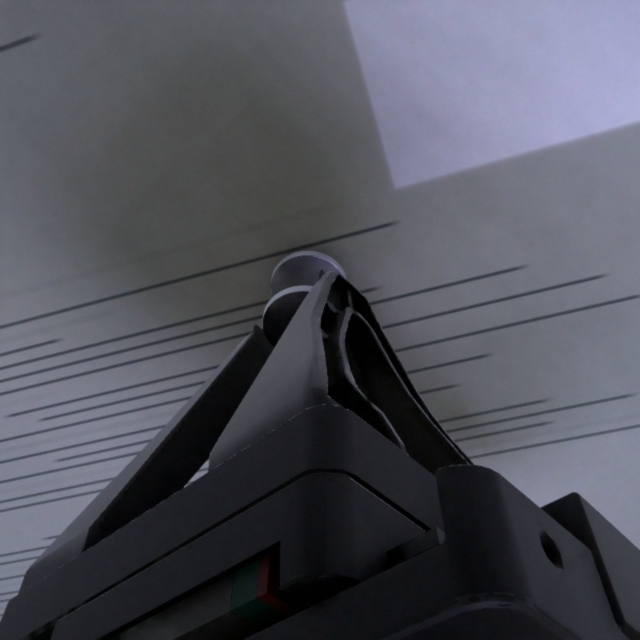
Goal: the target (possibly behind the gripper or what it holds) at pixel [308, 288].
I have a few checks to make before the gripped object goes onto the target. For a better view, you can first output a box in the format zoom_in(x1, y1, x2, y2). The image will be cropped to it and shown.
zoom_in(180, 190, 390, 400)
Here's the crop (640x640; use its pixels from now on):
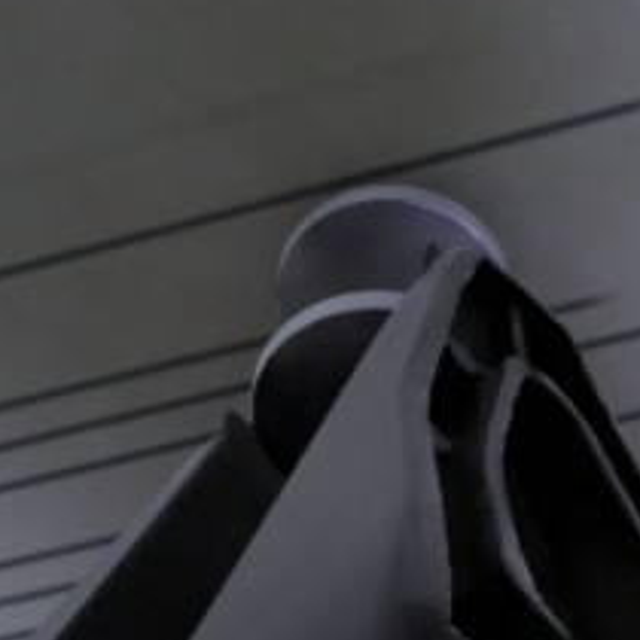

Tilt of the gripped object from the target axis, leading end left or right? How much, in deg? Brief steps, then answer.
Leading end at (382, 391)
10 mm back along its center line: (376, 471)
If it were straight, that would be at (375, 469)
The difference has a component of 0.8 px right
At about 13.66 px/mm, that's 0.8 / 13.66 = 0.1 mm
Its rear end leans asin(0.1 / 10) = 1° that way, so its leading end points left
=> Left, 1°

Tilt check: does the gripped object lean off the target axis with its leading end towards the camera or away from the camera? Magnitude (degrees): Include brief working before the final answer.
Leading end at (382, 391)
10 mm back along its center line: (376, 471)
If it were straight, that would be at (375, 469)
The difference has a component of 1.8 px away from the camera
At about 10.86 px/mm, that's 1.8 / 10.86 = 0.2 mm
Its rear end leans asin(0.2 / 10) = 1° that way, so its leading end points towards the camera
=> Towards, 1°

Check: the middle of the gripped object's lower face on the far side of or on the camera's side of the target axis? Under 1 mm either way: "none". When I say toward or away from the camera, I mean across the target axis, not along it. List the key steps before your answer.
Leading end at (382, 391), target at (392, 299)
Gap along the axis ≈ 18.2 mm
Pushed straight on, it lands at (393, 267)
Its miss has a component of 31.6 px towards the camera
Scale that way ≈ 10.01 px/mm
Offset = 31.6 / 10.01 = 3.2 mm
=> Camera's side
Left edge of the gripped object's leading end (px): (255, 380)
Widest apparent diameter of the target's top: 235 px
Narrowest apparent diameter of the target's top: 196 px
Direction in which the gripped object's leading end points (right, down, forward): [0.03, -0.59, 0.81]
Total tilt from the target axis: 1°
